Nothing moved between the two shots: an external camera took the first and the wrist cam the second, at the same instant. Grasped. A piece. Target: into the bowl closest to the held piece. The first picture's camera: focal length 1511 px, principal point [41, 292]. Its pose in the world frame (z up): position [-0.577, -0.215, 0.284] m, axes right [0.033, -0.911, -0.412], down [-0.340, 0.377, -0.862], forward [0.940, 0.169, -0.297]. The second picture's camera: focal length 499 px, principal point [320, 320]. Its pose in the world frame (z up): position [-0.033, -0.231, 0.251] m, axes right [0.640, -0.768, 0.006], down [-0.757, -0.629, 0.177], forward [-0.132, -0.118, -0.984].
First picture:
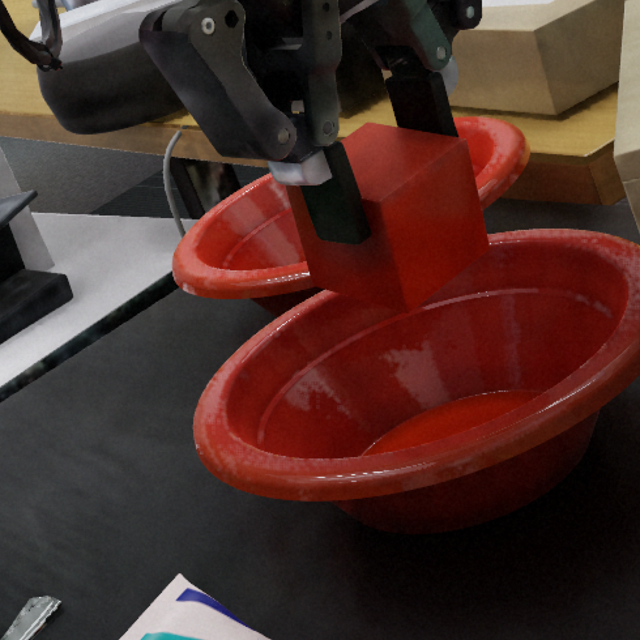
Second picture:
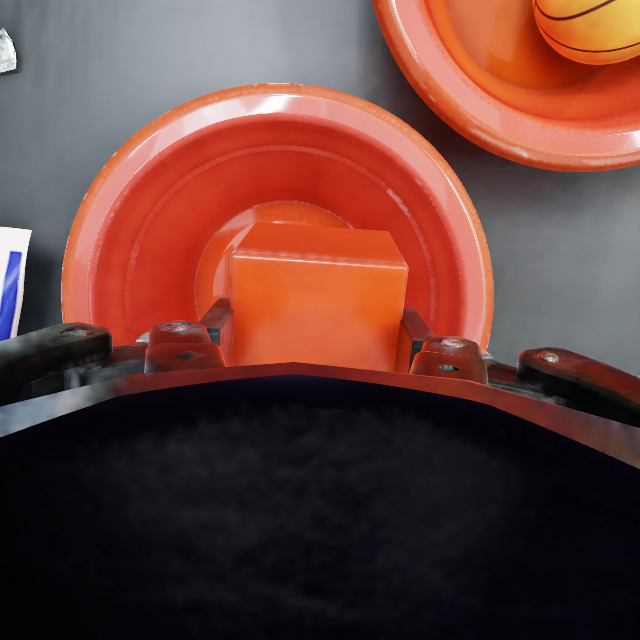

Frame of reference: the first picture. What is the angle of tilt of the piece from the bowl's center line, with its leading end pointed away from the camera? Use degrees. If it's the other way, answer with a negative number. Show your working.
If it were straight, the piece would be seen about 68° from end-on
It's seen about 59° from end-on
Its back end leans 68 - 59 = 9° closer to the camera, so its leading end points farther from the camera
=> 9
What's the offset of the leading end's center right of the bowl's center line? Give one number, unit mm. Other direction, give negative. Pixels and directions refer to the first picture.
3.8
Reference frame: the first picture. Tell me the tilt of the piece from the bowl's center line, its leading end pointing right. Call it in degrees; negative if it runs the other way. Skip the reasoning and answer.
-6
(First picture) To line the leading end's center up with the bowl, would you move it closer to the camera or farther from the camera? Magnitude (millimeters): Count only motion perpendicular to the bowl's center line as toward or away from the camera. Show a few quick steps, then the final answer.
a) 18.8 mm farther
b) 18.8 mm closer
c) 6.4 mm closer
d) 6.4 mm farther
Leading end at [400, 268], bowl at [418, 342]
Gap along the axis ≈ 21.9 mm
Pushed straight in, it lands at [420, 319]
Its miss has a component of 21.2 px farther from the camera
Scale that way ≈ 1.13 px/mm
Offset = 21.2 / 1.13 = 18.8 mm
=> b
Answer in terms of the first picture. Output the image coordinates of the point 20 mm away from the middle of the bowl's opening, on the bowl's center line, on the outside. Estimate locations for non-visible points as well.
[399, 295]
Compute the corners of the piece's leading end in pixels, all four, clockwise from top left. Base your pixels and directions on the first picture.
[311, 287], [393, 225], [491, 249], [408, 315]
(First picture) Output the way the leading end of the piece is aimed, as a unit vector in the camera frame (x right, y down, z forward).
[0.32, 0.83, 0.46]
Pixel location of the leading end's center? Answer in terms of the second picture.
[317, 291]
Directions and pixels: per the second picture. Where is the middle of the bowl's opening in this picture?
[279, 312]
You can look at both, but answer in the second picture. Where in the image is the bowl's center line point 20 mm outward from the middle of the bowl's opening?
[275, 321]
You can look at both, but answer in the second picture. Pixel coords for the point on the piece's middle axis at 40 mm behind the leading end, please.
[314, 334]
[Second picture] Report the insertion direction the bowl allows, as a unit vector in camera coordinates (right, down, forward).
[-0.01, -0.18, 0.98]
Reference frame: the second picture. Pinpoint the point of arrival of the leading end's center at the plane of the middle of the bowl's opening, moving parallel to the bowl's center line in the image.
[317, 284]
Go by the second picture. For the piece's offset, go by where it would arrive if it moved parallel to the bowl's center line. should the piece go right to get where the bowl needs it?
no
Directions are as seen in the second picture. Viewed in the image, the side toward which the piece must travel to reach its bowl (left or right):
Left
